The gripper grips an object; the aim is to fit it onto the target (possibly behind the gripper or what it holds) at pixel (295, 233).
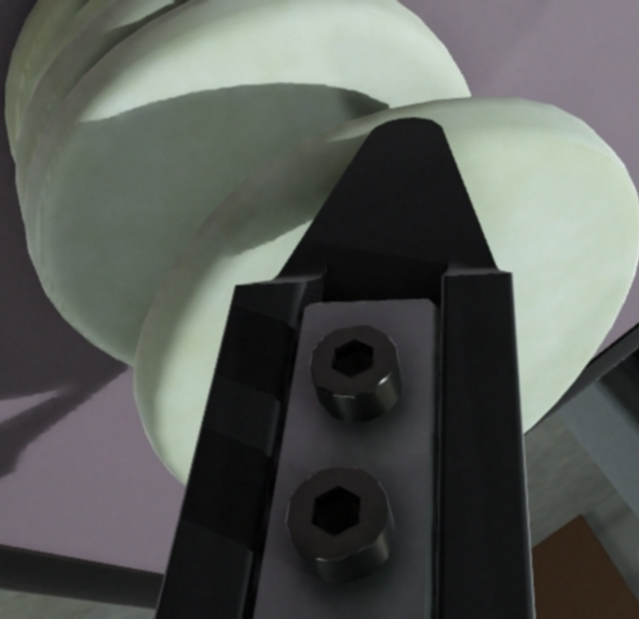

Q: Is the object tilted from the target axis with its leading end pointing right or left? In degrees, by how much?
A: 1.3° left
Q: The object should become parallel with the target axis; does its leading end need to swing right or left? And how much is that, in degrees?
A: 1.3° right
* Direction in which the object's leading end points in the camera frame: [-0.43, -0.66, 0.62]
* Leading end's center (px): (399, 320)
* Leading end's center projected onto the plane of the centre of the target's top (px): (346, 229)
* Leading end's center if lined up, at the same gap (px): (344, 327)
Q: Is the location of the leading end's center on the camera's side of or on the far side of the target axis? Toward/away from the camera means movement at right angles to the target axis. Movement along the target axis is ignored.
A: Far side
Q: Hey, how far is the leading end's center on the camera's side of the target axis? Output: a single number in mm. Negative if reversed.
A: -4.6
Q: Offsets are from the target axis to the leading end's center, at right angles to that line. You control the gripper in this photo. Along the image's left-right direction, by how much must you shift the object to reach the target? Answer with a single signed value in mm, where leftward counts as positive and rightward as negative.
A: +7.4 mm
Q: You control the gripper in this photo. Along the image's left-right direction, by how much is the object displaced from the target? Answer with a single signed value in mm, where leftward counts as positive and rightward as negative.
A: -7.4 mm
